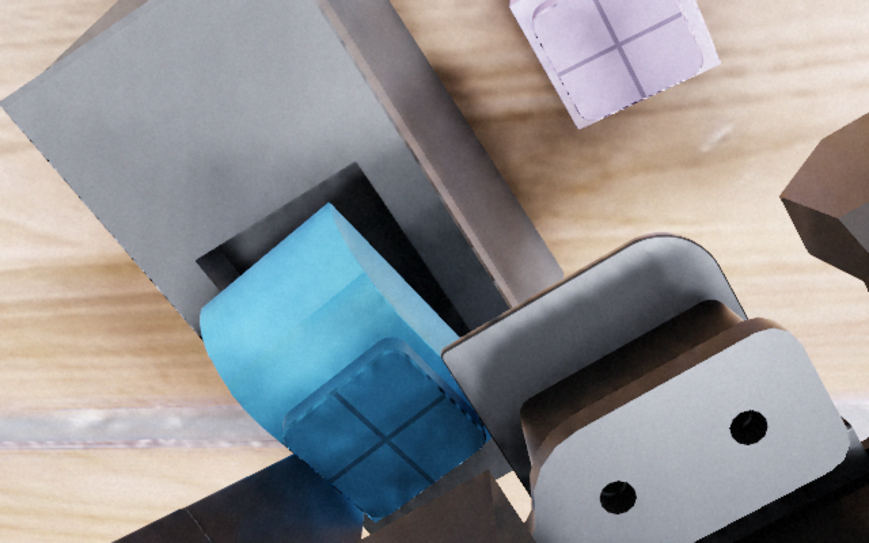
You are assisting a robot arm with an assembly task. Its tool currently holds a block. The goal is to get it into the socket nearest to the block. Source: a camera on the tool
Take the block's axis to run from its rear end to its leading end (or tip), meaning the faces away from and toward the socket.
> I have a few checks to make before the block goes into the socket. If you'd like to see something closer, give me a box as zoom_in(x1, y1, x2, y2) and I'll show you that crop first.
zoom_in(90, 43, 590, 543)
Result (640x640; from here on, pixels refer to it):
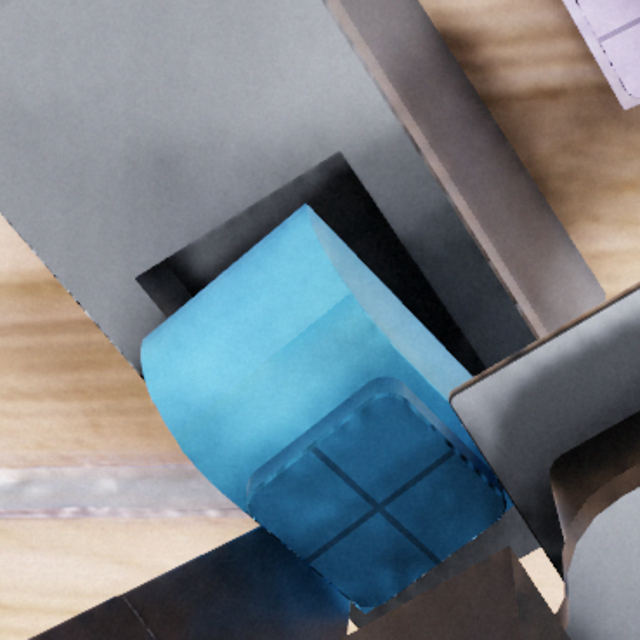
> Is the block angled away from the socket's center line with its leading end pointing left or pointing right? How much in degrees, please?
left, 1°
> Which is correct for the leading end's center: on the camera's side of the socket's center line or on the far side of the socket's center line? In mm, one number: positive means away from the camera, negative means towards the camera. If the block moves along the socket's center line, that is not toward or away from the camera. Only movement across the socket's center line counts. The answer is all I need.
3
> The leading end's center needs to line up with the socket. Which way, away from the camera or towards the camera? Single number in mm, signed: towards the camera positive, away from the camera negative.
3
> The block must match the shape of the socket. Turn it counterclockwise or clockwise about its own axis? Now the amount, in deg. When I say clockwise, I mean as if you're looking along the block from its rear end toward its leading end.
clockwise, 8°
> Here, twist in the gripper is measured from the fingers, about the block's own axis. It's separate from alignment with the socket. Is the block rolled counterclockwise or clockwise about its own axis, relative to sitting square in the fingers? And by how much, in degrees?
counterclockwise, 8°
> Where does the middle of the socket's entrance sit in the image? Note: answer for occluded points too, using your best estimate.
x=334, y=348
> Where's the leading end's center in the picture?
x=334, y=380
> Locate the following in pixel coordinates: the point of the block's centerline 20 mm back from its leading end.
x=338, y=455
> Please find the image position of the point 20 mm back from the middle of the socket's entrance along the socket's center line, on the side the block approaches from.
x=336, y=416
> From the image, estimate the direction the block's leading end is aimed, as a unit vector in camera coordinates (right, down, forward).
[-0.12, -0.42, 0.90]
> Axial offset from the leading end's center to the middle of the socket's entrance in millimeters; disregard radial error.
5 mm
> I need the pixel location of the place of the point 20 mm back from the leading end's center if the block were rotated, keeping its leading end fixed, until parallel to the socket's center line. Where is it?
x=337, y=454
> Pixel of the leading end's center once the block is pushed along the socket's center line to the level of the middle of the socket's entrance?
x=334, y=365
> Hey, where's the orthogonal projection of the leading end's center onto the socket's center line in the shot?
x=335, y=362
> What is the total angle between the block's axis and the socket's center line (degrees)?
1°
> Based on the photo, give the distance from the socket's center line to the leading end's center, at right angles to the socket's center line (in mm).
3 mm
